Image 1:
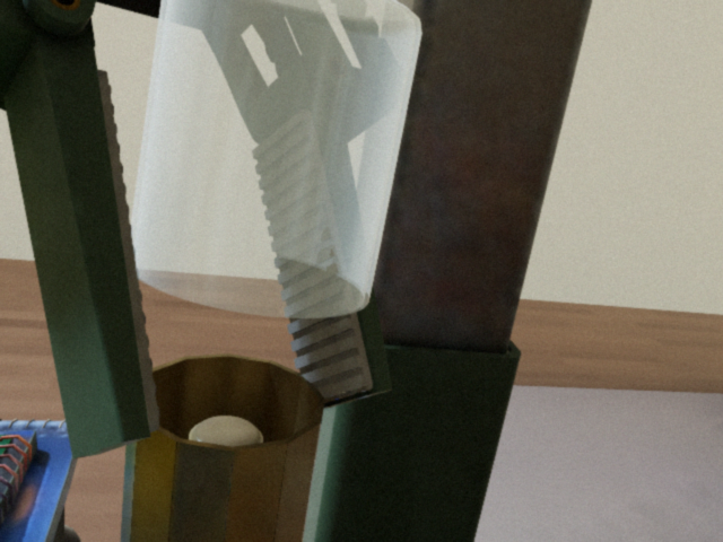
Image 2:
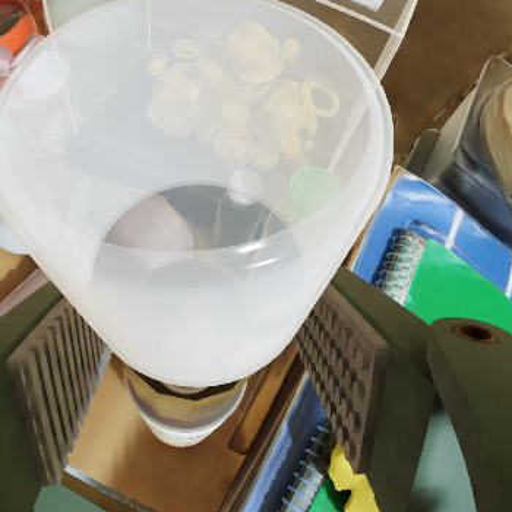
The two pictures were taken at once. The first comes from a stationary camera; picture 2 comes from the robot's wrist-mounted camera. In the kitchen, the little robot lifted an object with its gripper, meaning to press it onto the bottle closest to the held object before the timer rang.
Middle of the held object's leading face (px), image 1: (251, 277)
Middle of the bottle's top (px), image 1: (230, 395)
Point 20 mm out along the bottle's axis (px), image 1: (240, 308)
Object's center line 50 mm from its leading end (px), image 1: (295, 14)
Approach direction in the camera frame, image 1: [-0.16, 0.94, 0.29]
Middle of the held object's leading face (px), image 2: (197, 275)
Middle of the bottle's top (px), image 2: (191, 329)
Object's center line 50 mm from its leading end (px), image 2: (186, 110)
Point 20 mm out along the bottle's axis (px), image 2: (194, 303)
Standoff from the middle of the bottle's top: 28.0 mm
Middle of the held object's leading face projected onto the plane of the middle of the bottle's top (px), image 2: (192, 317)
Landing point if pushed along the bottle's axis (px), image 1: (237, 403)

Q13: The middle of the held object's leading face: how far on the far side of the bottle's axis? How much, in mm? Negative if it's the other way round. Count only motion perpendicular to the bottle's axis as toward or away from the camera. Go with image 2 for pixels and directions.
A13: 3.4

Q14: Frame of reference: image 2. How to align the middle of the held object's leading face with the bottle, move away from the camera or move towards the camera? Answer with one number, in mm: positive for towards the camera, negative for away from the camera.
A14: 3.4

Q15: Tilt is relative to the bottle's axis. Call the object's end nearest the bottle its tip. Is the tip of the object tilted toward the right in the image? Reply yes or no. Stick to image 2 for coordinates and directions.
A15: yes

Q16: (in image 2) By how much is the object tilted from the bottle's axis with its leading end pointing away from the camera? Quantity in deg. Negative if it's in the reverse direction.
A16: 2

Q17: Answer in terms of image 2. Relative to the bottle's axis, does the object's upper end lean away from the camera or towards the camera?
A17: Towards

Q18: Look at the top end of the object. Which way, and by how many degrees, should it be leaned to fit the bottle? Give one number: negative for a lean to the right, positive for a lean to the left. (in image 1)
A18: +3°

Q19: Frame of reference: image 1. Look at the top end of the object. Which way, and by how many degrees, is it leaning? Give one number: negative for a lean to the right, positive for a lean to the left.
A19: -3°
